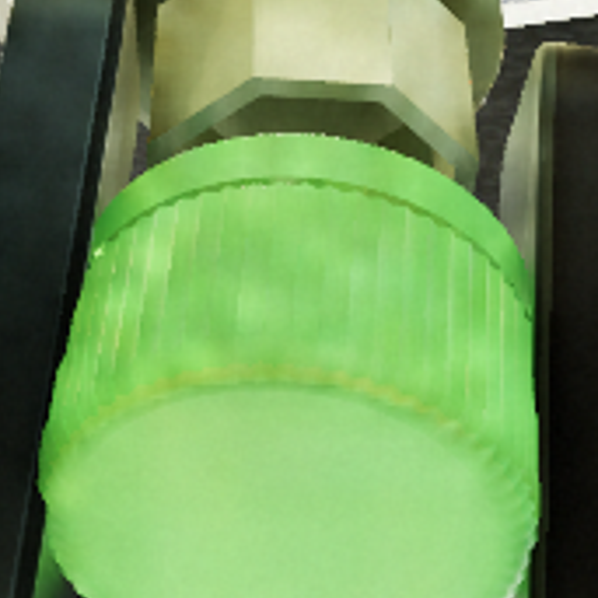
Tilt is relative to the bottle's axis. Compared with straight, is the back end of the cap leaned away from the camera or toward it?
Toward the camera
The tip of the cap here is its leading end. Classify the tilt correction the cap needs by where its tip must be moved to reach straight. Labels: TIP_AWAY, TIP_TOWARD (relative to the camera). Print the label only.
TIP_TOWARD
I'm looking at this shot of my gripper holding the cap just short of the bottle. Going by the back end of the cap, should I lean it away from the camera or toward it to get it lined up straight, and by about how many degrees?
Away from the camera, 2°
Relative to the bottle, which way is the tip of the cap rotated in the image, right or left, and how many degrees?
Right, 5 degrees
